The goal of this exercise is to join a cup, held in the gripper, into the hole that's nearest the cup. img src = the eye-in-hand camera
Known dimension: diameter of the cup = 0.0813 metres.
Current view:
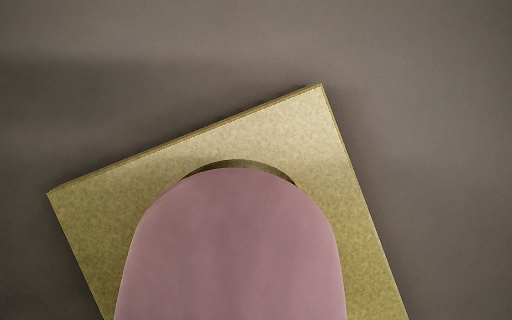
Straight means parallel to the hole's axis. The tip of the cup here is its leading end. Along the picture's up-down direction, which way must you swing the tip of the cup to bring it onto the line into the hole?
Downward
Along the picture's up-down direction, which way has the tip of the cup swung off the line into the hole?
Upward
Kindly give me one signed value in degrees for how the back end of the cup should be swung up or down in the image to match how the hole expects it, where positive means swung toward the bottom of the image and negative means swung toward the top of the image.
-13°
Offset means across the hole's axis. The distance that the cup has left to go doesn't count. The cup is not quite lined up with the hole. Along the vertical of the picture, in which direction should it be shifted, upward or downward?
Downward
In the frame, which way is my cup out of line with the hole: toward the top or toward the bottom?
top
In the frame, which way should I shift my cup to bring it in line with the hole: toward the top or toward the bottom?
bottom
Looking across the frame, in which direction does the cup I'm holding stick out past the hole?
To the left.
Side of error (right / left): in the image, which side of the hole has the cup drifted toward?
Left
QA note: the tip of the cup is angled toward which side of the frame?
Right
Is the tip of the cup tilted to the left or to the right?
The tip is tilted to the right.
